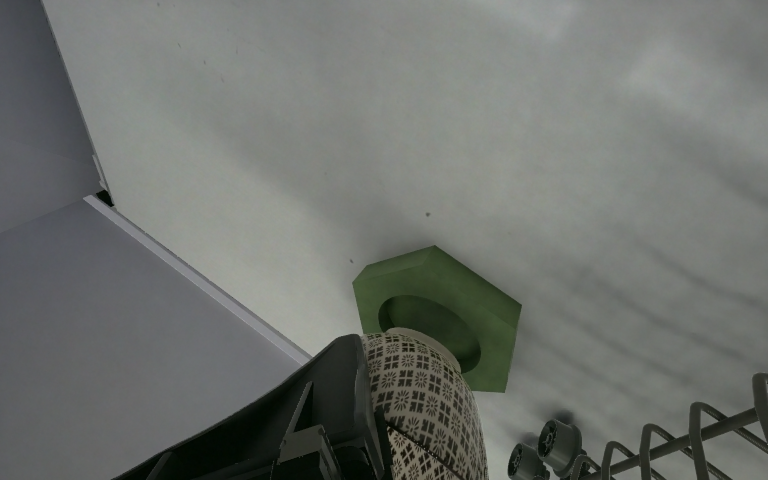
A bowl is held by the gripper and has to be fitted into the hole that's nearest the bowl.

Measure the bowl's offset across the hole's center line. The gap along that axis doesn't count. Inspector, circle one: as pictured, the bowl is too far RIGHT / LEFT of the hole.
Right
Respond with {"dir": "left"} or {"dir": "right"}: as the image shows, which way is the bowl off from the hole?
{"dir": "right"}
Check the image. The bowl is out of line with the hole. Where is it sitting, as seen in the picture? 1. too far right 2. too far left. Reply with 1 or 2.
1
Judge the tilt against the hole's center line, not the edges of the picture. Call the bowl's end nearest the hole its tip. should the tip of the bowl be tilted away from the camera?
yes
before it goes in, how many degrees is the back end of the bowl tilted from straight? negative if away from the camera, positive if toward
-6°
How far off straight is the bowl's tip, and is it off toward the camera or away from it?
6°, toward the camera
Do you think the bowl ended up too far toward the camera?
Yes
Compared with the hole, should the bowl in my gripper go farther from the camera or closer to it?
It should go farther from the camera.
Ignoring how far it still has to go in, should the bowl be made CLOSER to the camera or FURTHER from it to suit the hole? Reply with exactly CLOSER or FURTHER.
FURTHER
